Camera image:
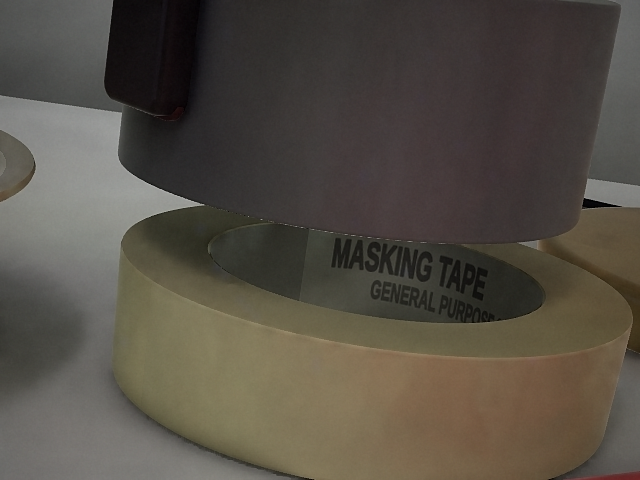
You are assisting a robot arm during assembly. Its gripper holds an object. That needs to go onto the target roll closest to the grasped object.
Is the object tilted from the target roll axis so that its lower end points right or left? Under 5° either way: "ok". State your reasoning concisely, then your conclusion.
Lower end at (348, 180)
30 mm back along its center line: (368, 47)
If it were straight, that would be at (367, 47)
The difference has a component of 0.8 px right
At about 4.57 px/mm, that's 0.8 / 4.57 = 0.2 mm
Its upper end leans asin(0.2 / 30) = 0° that way
Final answer: ok
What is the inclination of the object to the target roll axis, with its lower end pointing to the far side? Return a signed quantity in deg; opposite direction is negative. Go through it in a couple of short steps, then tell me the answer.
If it were straight, the object would be seen about 79° from end-on
It's seen about 79° from end-on
Its upper end leans 79 - 79 = 0°
Final answer: 0
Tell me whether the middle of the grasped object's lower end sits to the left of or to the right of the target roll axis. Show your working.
Lower end at (348, 180), target roll at (376, 264)
Gap along the axis ≈ 17.3 mm
Pushed straight on, it lands at (338, 254)
Its miss has a component of 39.0 px left
Scale that way ≈ 4.42 px/mm
Offset = 39.0 / 4.42 = 8.8 mm
Final answer: left
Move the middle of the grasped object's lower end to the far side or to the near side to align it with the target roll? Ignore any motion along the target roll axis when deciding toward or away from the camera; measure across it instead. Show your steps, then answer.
Lower end at (348, 180), target roll at (376, 264)
Gap along the axis ≈ 17.3 mm
Pushed straight on, it lands at (338, 254)
Its miss has a component of 4.8 px to the far side
Scale that way ≈ 1.12 px/mm
Offset = 4.8 / 1.12 = 4.3 mm
Final answer: near side
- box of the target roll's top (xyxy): [122, 201, 634, 355]
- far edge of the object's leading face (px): (357, 143)
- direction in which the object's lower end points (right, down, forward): [-0.14, 0.96, 0.25]
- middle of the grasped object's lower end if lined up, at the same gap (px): (387, 189)
